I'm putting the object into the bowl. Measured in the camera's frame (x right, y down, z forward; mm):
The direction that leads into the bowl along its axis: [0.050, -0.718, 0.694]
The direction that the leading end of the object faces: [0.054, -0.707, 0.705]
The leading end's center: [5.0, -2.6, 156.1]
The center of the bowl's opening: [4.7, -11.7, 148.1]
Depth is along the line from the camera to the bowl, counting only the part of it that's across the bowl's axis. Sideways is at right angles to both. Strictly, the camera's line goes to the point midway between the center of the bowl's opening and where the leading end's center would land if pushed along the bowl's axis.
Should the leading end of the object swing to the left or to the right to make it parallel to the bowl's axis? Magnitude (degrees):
0°
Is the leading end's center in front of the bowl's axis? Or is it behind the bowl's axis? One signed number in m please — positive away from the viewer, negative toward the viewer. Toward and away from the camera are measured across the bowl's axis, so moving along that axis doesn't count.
+0.0121
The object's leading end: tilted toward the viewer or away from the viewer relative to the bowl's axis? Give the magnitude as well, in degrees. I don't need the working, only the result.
Away, 1°
